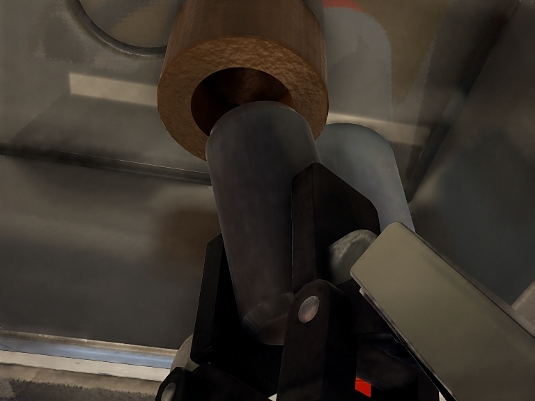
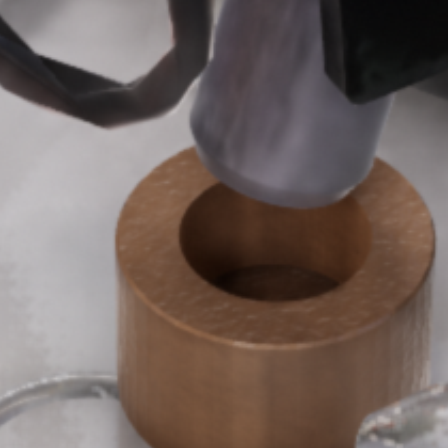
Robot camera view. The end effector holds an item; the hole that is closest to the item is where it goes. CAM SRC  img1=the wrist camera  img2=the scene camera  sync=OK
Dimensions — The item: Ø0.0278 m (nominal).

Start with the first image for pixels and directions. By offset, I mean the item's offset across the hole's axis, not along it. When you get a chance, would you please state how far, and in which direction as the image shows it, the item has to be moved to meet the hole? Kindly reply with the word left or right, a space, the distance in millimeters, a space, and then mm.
left 3.8 mm
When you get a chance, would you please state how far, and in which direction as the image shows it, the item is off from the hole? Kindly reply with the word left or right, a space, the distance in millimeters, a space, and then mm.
right 3.8 mm
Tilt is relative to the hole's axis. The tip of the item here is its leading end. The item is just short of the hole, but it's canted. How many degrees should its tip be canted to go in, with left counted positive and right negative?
-15°
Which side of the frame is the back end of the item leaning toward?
Right
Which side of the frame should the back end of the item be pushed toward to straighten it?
Left
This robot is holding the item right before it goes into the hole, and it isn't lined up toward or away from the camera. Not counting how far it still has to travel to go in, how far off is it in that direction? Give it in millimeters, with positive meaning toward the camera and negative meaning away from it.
+2.1 mm
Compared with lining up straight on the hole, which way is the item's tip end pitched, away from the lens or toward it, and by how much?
Toward the lens, 9°
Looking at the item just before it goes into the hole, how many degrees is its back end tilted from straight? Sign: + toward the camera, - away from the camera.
-9°
